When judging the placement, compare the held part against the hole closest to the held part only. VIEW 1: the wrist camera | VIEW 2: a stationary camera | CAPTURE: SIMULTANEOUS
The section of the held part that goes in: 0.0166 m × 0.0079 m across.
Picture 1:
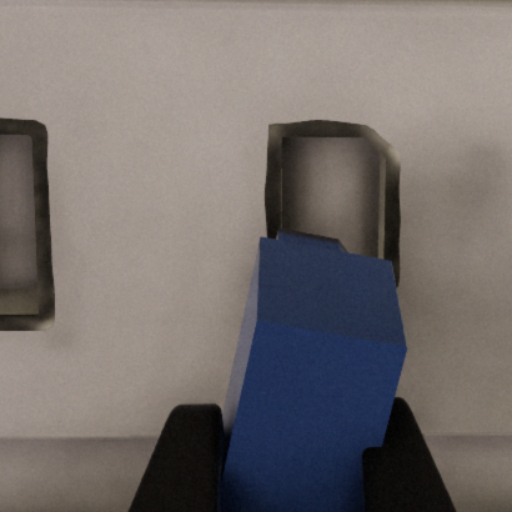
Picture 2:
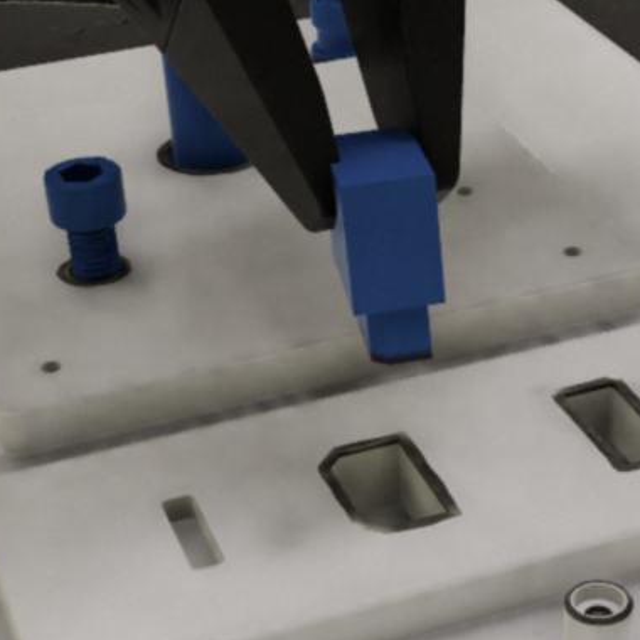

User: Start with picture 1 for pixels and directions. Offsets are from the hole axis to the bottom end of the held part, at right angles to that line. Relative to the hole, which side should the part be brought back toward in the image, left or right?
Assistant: Right

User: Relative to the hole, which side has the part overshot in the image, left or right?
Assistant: Left

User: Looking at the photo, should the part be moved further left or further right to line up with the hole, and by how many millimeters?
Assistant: Further right, 3.9 mm

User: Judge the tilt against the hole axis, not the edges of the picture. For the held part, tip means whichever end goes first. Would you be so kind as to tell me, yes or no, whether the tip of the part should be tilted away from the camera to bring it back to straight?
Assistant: Yes

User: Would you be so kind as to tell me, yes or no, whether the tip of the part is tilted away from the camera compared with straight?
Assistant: No

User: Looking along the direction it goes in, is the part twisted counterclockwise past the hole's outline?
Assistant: No.

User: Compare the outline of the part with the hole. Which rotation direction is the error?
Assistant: Clockwise

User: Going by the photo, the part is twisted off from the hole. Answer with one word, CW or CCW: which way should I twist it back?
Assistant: CCW

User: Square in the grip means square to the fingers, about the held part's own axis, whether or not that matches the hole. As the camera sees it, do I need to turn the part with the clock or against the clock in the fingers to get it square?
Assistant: against

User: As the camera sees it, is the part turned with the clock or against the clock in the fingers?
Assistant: with

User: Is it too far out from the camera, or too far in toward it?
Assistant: Too far out from the camera, 3.3 mm.

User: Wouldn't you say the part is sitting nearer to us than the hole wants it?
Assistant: No

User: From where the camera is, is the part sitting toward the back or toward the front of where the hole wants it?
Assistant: back
